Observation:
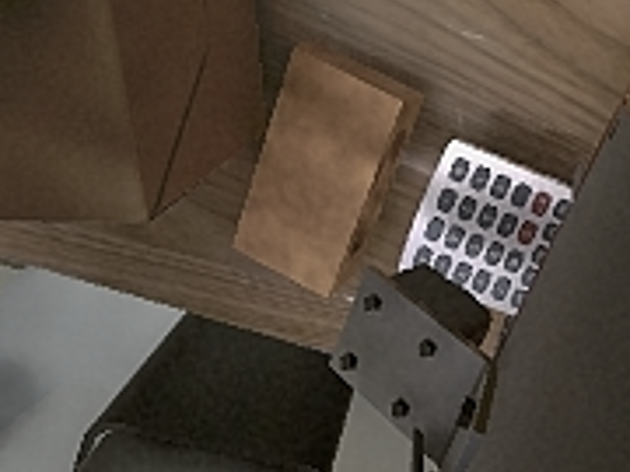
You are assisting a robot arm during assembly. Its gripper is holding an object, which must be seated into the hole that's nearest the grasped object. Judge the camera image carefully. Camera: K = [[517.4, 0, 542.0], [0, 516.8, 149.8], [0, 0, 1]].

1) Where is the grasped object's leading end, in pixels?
x=421, y=202
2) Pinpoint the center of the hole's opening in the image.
x=377, y=194
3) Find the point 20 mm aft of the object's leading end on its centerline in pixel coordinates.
x=473, y=223
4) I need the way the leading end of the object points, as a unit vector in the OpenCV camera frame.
[-0.91, -0.39, -0.11]
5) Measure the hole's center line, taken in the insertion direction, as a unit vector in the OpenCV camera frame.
[-0.89, -0.44, 0.07]
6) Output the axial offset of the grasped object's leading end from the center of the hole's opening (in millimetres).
20.4
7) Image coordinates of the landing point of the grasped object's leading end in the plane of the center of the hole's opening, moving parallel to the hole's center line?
x=371, y=177
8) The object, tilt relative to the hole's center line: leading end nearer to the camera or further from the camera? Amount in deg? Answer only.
10° nearer
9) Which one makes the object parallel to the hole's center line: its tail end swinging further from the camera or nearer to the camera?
nearer
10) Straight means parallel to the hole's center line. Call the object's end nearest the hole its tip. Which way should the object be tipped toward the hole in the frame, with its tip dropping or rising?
rising
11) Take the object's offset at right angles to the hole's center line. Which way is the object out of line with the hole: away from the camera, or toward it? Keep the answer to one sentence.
It is out of line toward the camera.
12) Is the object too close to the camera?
Yes.
